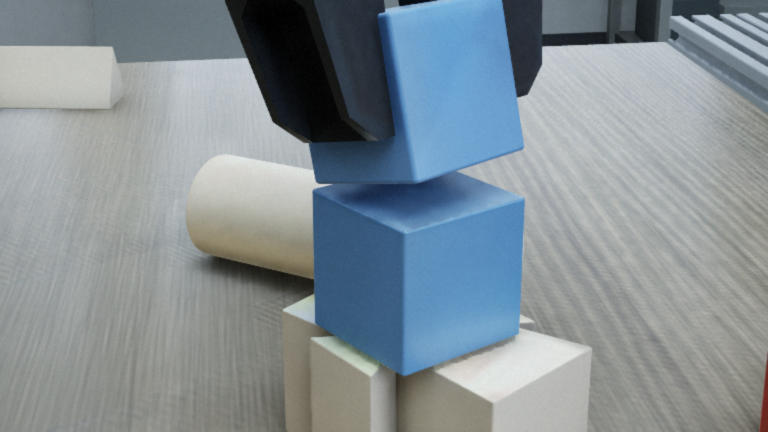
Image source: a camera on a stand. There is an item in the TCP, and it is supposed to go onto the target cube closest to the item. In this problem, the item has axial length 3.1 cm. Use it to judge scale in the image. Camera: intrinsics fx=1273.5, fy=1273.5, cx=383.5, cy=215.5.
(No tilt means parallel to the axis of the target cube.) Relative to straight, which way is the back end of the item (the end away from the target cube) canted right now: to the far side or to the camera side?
Far side
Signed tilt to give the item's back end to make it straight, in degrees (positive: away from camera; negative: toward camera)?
-10°
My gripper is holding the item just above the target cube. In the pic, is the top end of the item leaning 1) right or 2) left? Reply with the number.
2
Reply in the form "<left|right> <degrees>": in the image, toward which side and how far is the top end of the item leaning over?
left 9
